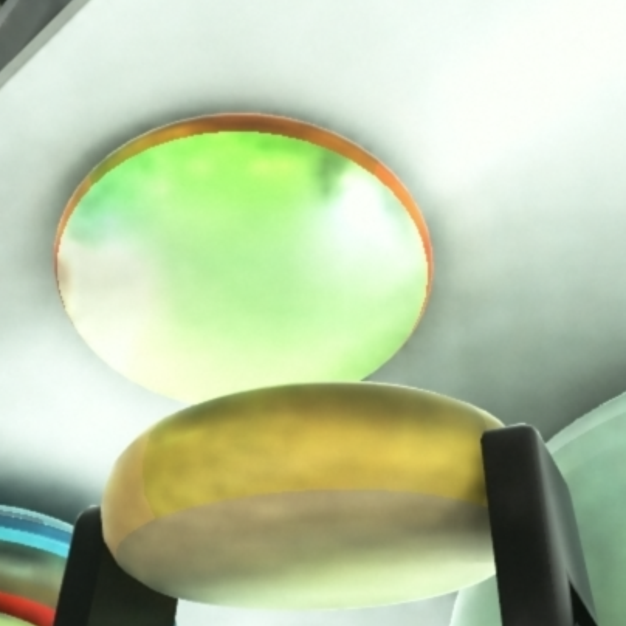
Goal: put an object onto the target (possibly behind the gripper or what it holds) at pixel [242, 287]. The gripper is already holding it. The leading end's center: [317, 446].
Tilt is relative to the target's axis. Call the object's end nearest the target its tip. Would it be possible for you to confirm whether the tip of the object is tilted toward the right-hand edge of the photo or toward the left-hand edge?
It is tilted toward the left-hand edge.
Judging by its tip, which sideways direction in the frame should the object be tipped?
Right
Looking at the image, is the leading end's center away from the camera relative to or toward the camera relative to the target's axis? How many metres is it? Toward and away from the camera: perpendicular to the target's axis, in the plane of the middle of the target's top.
Toward, 0.0006 m
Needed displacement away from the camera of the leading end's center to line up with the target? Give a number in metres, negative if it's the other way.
0.0006
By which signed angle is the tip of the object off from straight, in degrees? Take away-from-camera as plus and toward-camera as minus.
-20.4°
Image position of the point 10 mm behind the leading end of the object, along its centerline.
[320, 511]
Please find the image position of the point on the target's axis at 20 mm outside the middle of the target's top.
[237, 359]
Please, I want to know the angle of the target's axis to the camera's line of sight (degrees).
38.9 deg
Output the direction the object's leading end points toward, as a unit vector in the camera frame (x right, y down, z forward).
[-0.04, -0.81, 0.59]
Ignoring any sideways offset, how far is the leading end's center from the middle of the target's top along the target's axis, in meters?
0.0397 m
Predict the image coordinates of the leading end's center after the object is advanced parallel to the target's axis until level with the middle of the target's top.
[313, 286]
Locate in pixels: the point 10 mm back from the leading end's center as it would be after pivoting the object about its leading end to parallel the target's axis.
[318, 499]
